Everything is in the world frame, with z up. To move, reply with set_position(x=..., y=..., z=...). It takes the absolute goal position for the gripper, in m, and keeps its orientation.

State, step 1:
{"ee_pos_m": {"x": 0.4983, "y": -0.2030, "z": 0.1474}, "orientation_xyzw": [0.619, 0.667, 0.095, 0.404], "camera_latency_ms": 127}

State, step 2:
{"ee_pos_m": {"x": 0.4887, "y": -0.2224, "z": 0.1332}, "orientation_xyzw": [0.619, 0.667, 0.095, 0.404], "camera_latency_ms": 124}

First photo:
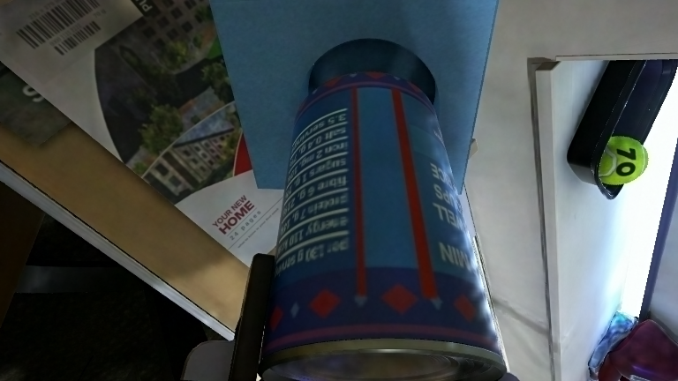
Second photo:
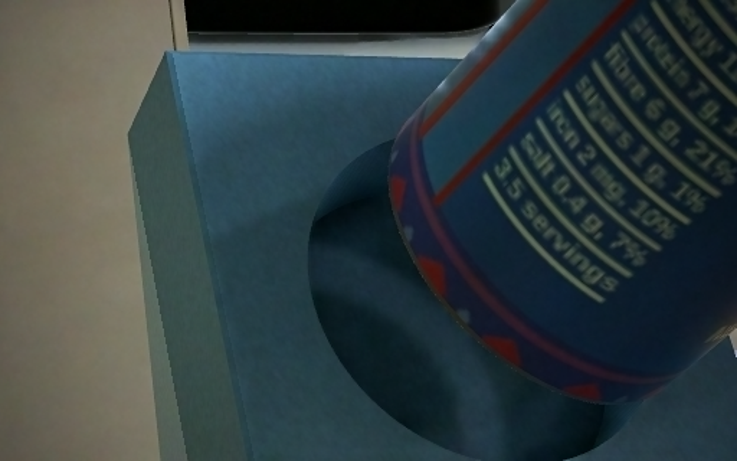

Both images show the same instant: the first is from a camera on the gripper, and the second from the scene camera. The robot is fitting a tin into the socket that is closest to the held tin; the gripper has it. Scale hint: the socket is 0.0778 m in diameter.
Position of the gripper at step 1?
{"x": 0.4983, "y": -0.2030, "z": 0.1474}
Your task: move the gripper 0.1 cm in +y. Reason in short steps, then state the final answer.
Now at {"x": 0.4887, "y": -0.2224, "z": 0.1332}
Move by {"x": 0.0000, "y": 0.0010, "z": 0.0000}
x: 0.4887 + 0.0000 = 0.4887
y: -0.2224 + 0.0010 = -0.2214
z: 0.1332 + 0.0000 = 0.1332
Final answer: set_position(x=0.4887, y=-0.2214, z=0.1332)
